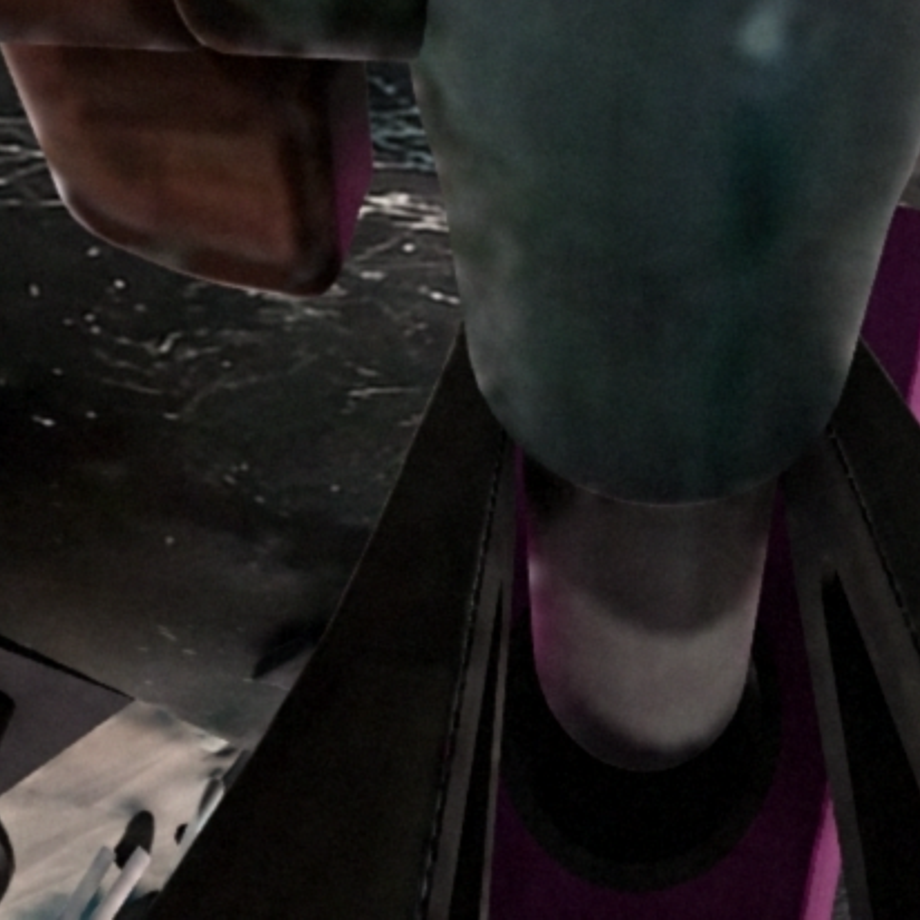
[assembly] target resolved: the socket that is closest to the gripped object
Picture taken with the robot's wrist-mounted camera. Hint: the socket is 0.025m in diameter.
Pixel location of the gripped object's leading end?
(640, 636)

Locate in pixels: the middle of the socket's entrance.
(635, 696)

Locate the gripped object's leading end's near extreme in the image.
(663, 771)

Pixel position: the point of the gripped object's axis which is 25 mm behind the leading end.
(645, 502)

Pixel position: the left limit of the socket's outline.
(512, 725)

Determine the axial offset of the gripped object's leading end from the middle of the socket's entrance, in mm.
3.5

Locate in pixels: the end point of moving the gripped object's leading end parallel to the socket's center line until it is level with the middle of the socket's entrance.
(643, 654)

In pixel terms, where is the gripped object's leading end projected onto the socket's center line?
(632, 679)

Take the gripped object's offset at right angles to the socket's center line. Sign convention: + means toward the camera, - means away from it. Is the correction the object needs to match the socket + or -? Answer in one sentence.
The correction is +.

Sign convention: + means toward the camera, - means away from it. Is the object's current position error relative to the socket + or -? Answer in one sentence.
The error is -.

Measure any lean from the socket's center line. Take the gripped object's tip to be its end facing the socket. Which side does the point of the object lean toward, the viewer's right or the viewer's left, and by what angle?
The viewer's left, 6°

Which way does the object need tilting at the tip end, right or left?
Right
